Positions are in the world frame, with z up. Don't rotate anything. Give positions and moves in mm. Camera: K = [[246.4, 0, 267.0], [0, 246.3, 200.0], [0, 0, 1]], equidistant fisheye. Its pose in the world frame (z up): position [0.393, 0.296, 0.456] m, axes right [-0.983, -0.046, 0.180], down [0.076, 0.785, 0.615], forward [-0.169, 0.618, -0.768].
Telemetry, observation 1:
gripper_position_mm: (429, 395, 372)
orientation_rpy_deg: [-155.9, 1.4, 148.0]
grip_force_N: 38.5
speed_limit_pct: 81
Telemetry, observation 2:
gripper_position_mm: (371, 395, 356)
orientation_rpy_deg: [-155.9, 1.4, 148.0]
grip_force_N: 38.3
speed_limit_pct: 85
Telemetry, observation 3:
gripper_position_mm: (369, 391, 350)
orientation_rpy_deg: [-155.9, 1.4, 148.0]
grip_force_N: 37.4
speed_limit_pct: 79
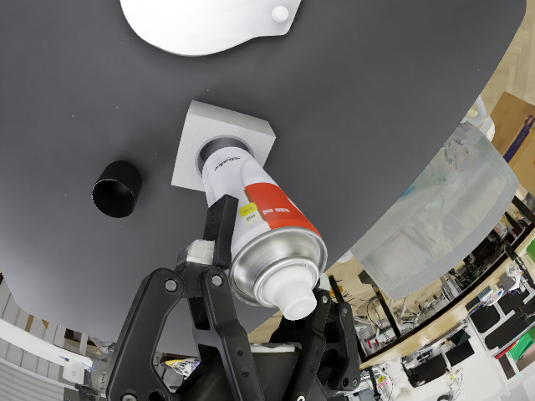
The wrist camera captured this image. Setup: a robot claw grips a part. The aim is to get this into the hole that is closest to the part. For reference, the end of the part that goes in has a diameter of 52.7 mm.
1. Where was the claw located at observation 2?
(371, 395, 356)
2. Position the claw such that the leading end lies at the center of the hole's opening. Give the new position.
(373, 384, 343)
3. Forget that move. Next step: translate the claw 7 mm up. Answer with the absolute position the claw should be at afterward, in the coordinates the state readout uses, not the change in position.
(369, 391, 357)
